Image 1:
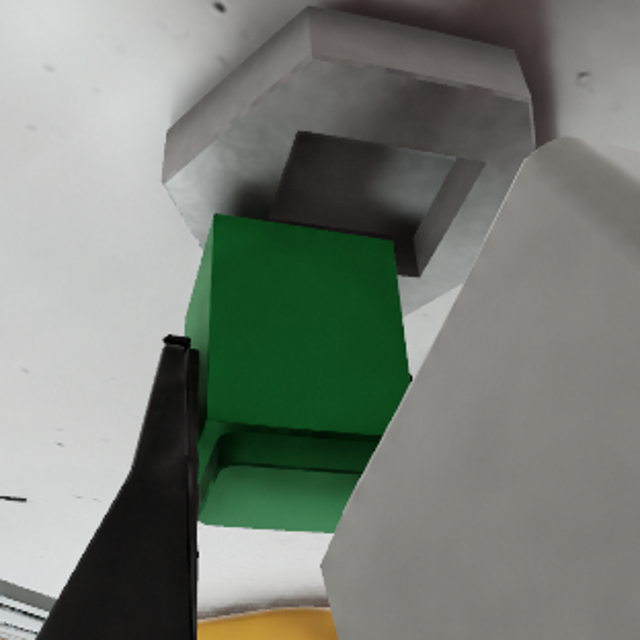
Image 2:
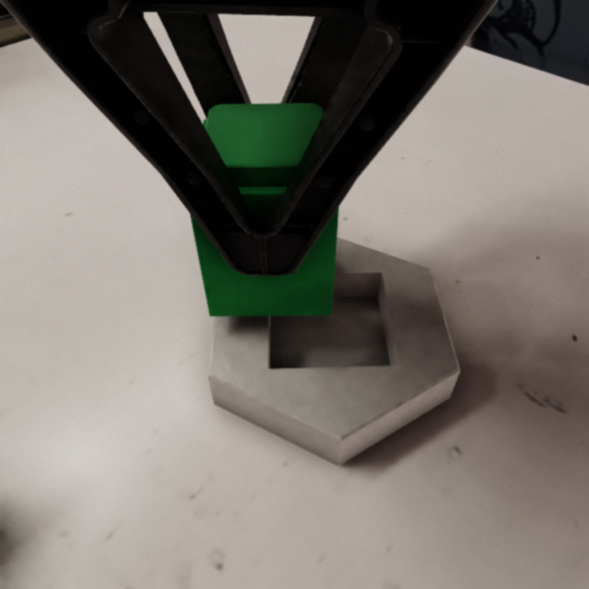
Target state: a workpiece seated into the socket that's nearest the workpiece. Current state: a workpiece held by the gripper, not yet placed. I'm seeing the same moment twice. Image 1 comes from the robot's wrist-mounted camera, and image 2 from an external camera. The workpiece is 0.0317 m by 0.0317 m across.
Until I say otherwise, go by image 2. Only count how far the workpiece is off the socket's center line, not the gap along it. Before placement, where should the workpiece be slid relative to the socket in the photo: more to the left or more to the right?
It should be slid more to the right.
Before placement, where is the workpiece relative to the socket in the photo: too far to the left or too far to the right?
It's too far to the left.
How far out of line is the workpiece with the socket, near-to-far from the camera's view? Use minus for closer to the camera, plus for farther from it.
+11 mm
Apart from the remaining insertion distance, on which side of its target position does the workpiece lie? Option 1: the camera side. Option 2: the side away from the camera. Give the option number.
2
